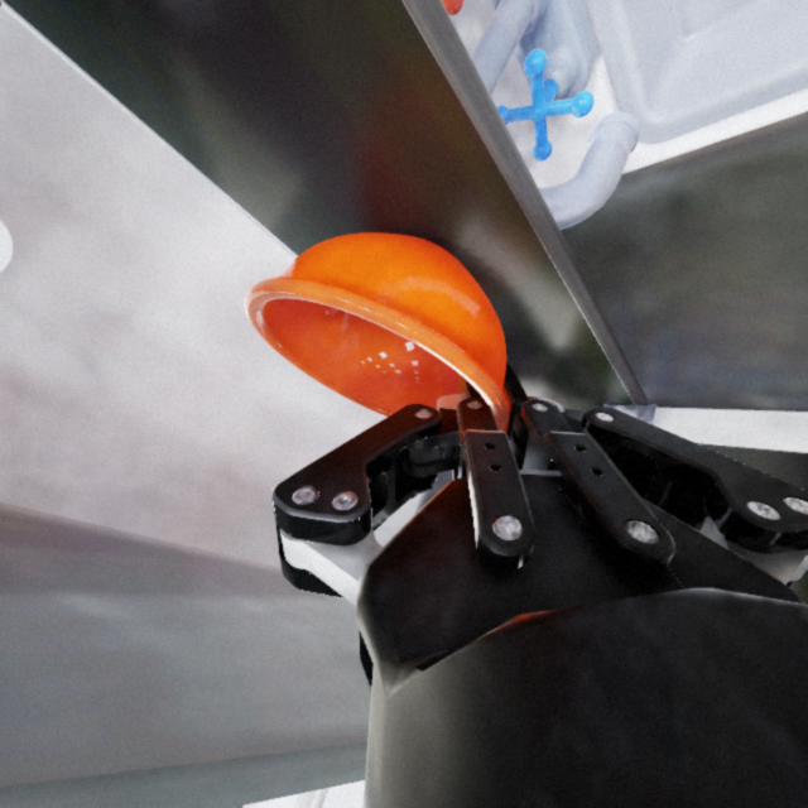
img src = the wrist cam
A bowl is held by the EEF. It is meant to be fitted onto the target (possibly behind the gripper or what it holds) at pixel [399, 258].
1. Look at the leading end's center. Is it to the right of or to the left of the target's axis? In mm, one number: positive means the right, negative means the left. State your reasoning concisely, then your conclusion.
Leading end at (422, 276), target at (399, 258)
Gap along the axis ≈ 2.9 mm
Pushed straight on, it lands at (425, 271)
Its miss has a component of 29.1 px to the right
Scale that way ≈ 2.31 px/mm
Offset = 29.1 / 2.31 = 12.6 mm
=> +12.6

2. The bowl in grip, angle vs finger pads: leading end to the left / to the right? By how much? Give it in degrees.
Right, 22 deg

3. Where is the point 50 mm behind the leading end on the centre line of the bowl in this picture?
(374, 375)

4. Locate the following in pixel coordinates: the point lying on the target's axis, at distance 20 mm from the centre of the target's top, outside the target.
(380, 295)

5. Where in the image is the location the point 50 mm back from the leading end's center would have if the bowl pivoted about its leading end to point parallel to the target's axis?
(375, 375)

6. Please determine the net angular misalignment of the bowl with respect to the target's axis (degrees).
1 deg
